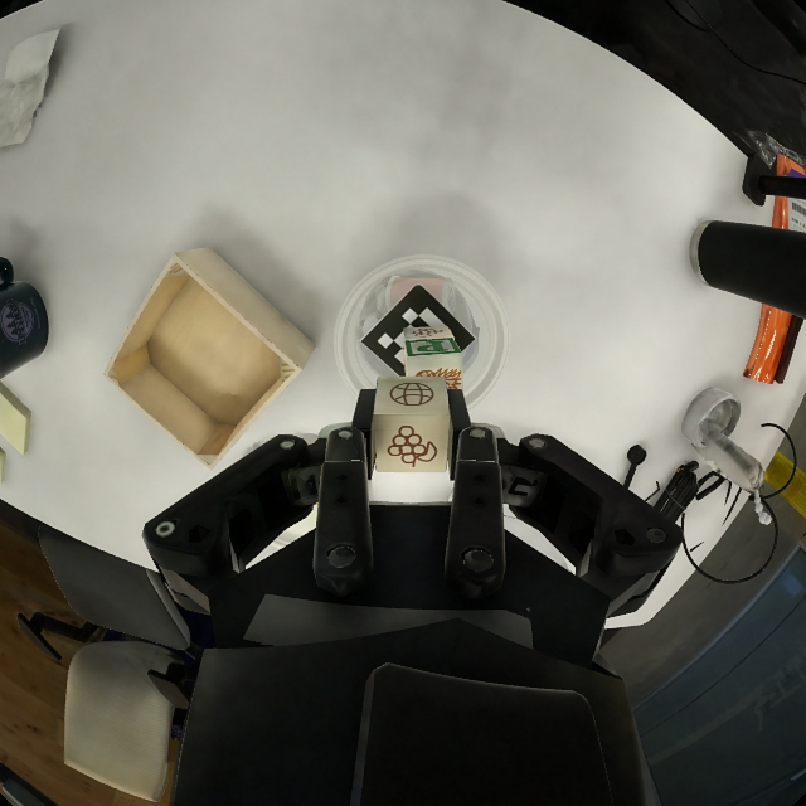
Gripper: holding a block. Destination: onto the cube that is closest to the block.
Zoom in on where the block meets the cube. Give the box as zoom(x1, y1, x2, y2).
zoom(290, 290, 500, 500)
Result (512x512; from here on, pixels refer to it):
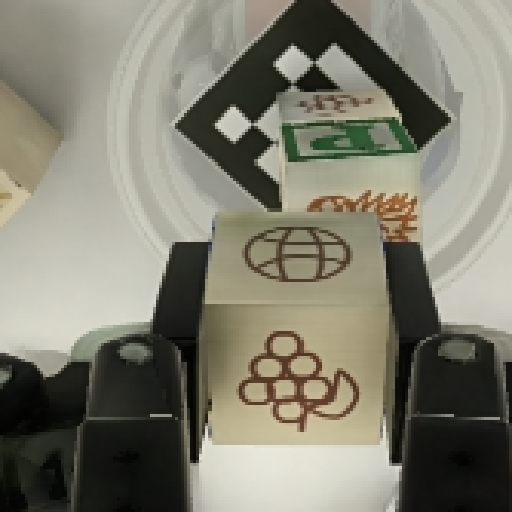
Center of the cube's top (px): [356, 221]
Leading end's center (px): [295, 279]
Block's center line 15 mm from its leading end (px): [296, 326]
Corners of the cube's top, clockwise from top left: [283, 162], [422, 151], [423, 276], [292, 287]
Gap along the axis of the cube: 32.1 mm
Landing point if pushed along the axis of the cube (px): [286, 215]
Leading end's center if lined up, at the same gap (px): [377, 285]
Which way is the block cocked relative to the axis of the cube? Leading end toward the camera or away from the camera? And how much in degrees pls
Toward, 7°
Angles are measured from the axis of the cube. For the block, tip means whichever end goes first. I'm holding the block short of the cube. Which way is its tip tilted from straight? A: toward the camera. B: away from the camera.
A
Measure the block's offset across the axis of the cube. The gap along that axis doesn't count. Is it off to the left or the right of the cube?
left
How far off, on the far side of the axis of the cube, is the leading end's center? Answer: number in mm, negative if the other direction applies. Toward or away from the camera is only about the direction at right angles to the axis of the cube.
-5.3
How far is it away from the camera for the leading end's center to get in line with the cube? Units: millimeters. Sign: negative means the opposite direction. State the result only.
5.3
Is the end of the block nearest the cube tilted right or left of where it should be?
right
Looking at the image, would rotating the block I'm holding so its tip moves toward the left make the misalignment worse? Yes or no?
No
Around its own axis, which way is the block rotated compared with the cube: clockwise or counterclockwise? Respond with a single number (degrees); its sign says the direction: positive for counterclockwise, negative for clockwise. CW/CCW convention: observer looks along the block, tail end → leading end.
-4
